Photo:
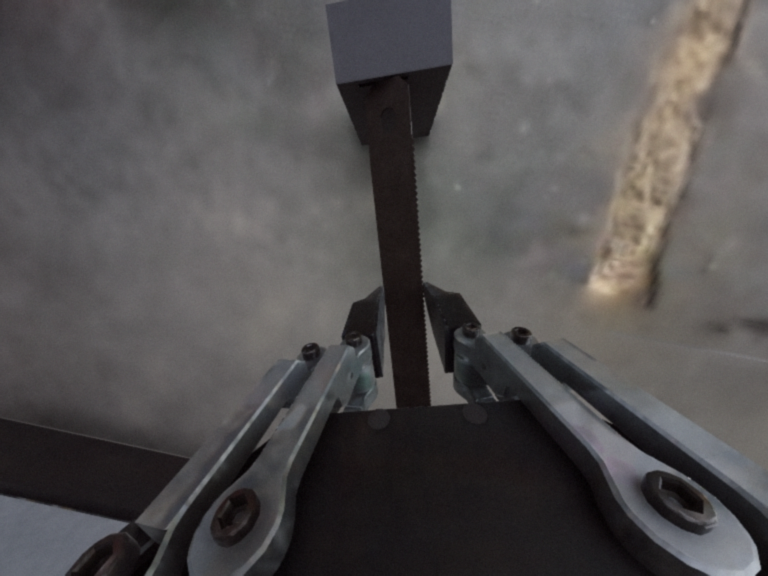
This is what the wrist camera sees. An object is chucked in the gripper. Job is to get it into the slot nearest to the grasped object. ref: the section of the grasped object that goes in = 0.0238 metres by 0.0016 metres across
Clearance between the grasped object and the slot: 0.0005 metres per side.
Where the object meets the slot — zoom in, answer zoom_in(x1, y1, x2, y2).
zoom_in(240, 0, 480, 240)
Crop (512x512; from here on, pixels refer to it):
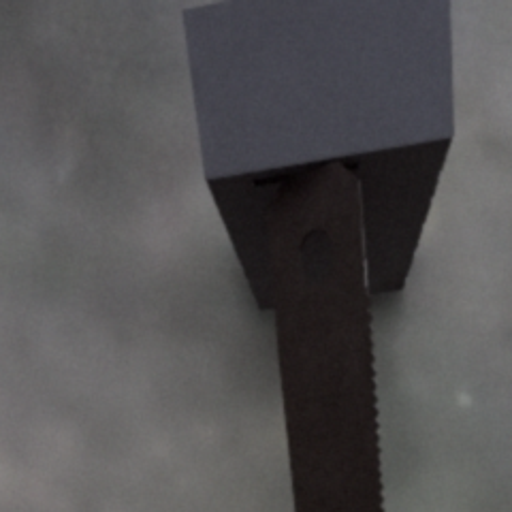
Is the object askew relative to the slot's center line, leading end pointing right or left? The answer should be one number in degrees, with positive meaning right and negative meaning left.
0
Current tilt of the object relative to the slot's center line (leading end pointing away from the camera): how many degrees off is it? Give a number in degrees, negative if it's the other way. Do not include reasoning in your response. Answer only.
0
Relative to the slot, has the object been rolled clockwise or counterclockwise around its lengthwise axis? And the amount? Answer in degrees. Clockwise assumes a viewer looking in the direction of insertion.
counterclockwise, 20°
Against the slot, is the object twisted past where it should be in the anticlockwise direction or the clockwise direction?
anticlockwise
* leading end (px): (309, 174)
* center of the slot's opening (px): (305, 174)
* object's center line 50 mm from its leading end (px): (329, 406)
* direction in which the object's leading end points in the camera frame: [-0.10, -0.97, -0.24]
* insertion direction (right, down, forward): [-0.11, -0.97, -0.23]
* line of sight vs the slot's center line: 61°
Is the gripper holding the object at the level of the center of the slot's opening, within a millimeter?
yes
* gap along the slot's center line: 0.3 mm
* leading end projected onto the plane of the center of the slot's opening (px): (309, 172)
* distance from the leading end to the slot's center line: 1.0 mm
